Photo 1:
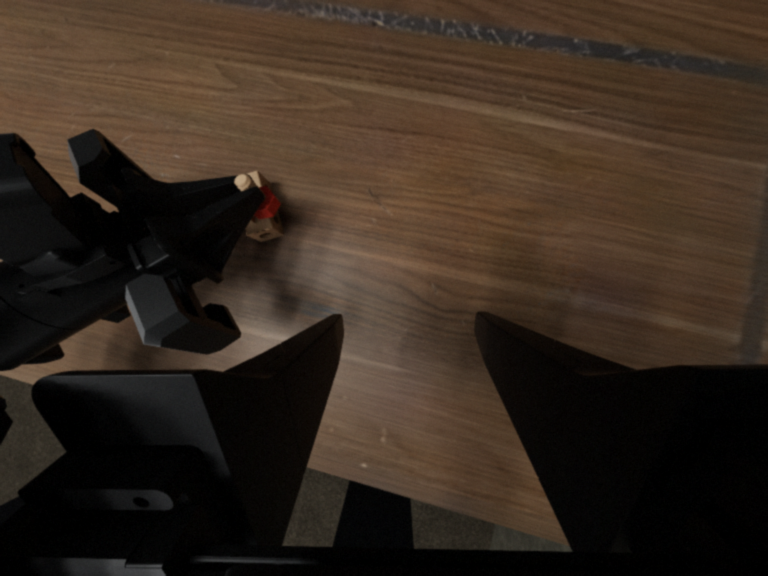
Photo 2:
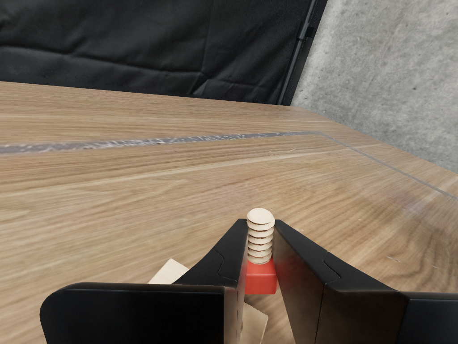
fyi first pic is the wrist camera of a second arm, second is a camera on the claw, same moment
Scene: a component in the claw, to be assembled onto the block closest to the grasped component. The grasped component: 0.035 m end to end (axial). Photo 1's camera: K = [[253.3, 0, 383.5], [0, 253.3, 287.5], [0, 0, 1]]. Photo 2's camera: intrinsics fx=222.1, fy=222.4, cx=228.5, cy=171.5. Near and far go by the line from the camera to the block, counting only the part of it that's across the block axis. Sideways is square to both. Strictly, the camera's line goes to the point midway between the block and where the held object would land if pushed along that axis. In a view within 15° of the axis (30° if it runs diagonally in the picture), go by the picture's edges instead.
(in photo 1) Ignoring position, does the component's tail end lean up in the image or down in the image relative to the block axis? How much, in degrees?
9.3° up
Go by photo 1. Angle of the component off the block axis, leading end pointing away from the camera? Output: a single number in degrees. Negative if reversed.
-11.1
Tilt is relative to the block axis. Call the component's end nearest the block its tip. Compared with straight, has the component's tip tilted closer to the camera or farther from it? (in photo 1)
Closer to the camera.
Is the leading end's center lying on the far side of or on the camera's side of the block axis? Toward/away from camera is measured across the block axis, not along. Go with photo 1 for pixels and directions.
Camera's side
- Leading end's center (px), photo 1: (266, 207)
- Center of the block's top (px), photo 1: (251, 202)
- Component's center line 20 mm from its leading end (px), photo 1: (253, 192)
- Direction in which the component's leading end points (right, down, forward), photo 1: [0.11, 0.29, 0.95]
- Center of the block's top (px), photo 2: (204, 306)
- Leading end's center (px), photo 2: (256, 273)
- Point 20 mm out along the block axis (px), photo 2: (212, 280)
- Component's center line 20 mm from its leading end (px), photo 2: (259, 241)
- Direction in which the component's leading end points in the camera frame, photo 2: [0.00, 0.92, 0.40]
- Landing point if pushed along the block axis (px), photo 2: (248, 291)
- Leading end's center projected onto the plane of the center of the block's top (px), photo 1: (274, 212)
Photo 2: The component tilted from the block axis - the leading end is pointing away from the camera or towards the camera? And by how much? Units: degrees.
1.4° towards
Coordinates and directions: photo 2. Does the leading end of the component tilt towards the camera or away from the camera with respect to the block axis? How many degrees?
1.4° towards
